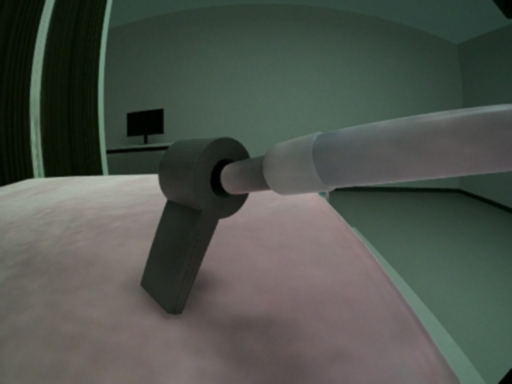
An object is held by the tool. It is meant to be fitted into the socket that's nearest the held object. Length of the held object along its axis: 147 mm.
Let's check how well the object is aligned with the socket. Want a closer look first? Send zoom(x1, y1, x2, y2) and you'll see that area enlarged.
zoom(150, 80, 320, 250)
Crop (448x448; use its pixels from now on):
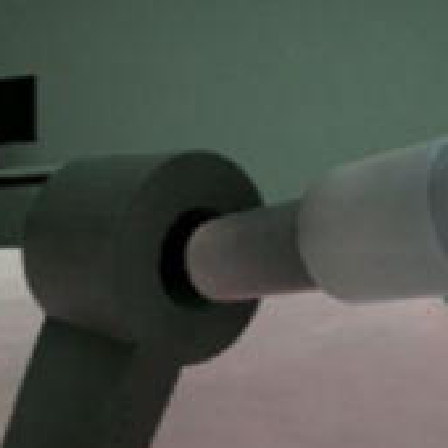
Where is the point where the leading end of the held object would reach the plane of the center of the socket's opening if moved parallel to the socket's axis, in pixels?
[195, 259]
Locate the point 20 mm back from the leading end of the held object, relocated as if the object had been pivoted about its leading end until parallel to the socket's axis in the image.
[337, 282]
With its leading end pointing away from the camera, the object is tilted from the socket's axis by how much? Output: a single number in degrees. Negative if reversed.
4
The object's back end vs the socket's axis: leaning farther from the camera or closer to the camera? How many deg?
4 degrees closer
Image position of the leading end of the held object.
[212, 262]
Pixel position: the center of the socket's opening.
[200, 259]
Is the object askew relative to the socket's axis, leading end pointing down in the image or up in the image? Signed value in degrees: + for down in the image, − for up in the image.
12
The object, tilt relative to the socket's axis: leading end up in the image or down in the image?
down
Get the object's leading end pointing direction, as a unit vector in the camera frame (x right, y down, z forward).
[-0.74, 0.08, 0.67]
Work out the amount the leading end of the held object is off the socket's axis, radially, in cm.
0.10
